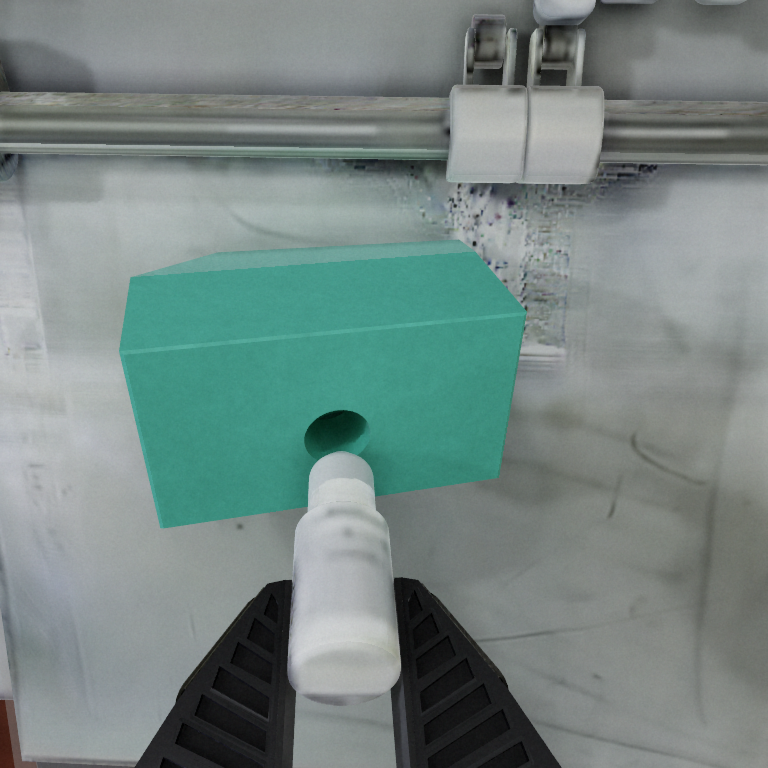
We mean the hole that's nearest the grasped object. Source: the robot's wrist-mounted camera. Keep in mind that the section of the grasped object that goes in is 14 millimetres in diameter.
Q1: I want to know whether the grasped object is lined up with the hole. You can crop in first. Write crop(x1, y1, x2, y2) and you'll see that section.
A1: crop(190, 360, 510, 680)
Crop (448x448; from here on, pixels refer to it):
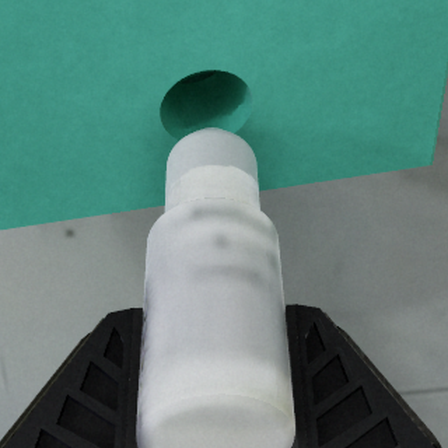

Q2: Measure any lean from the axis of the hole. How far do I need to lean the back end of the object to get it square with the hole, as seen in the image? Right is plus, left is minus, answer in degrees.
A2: 10°

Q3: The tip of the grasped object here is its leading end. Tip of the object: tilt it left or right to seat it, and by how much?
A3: Left by 10°

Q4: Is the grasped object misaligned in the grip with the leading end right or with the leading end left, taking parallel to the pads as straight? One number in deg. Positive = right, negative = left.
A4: 0

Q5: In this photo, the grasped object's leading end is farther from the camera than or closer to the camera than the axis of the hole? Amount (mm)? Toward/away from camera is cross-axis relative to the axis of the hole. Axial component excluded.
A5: Farther, 4 mm

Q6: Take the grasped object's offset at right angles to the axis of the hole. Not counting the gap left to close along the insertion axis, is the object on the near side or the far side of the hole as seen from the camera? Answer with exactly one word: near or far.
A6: far
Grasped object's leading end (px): (211, 141)
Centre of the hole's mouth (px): (206, 108)
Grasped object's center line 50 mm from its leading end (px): (216, 430)
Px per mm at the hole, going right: 6.3
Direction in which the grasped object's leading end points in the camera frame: [-0.06, -0.58, 0.81]
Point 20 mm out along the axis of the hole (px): (231, 195)
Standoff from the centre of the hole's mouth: 3 mm
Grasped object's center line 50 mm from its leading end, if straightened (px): (289, 416)
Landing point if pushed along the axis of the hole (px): (208, 129)
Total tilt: 10°
